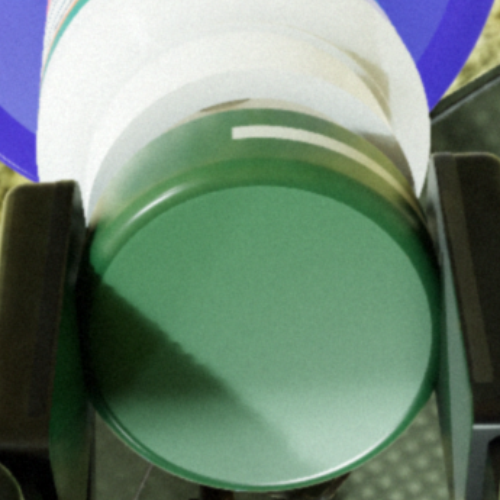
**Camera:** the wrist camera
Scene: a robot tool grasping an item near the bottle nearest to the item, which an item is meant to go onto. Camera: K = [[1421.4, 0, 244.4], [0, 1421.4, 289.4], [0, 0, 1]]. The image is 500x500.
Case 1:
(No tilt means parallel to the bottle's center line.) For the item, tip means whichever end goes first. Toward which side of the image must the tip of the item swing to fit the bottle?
Left

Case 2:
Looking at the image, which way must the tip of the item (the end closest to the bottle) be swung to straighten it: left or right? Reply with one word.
left

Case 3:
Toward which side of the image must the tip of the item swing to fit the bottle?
Left

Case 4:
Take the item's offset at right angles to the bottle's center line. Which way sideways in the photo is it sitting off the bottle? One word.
left

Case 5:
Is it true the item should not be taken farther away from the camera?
Yes

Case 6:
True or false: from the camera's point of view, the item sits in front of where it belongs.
False
